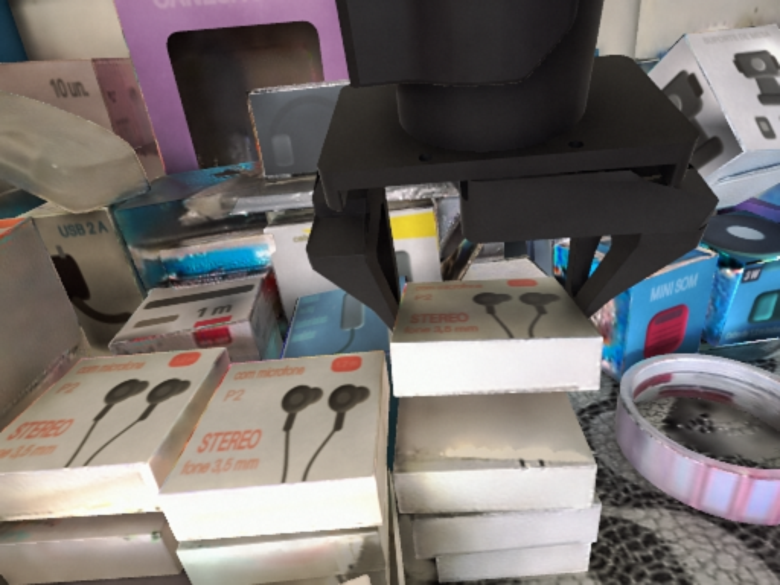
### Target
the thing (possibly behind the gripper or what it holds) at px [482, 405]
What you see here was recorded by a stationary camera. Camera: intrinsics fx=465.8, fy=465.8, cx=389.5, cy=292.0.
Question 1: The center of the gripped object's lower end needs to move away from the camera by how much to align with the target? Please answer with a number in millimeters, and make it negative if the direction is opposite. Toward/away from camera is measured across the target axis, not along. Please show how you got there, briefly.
Bottom at [485, 352], target at [482, 405]
Gap along the axis ≈ 17.7 mm
Pushed straight on, it lands at [486, 383]
Its miss has a component of 21.5 px farther from the camera
Scale that way ≈ 1.42 px/mm
Offset = 21.5 / 1.42 = 15.1 mm
=> -15.1
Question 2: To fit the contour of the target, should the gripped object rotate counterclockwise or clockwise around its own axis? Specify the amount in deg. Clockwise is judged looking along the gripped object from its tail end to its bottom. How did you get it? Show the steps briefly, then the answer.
Across its bottom, its midline runs from [401, 354] to [572, 350]
Matched to the target, that would run from [401, 355] to [572, 349]
So it's rolled about 1° clockwise
=> counterclockwise, 1°
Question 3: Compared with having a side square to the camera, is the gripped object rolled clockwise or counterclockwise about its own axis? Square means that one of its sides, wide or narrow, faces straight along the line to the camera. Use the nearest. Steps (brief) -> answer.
Across its bottom, its midline runs from [401, 354] to [572, 350]
Square to the camera, that would run from [402, 351] to [574, 353]
So it's rolled about 5° counterclockwise
=> counterclockwise
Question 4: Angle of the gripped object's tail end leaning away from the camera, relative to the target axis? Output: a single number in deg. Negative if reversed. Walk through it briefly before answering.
If it were straight, the gripped object would be seen about 56° from end-on
It's seen about 64° from end-on
Its tail end leans 64 - 56 = 8° farther from the camera, so its bottom points closer to the camera
=> 8
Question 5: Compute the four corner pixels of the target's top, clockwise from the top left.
[400, 362], [550, 352], [599, 466], [391, 474]
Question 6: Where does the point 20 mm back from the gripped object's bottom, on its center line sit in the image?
[484, 311]
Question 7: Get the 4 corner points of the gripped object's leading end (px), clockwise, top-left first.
[406, 323], [553, 318], [600, 394], [393, 397]
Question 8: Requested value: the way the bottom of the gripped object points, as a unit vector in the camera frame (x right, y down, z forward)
[0.08, 0.95, 0.31]
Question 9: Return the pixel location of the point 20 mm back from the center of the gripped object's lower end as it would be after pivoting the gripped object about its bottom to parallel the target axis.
[483, 314]
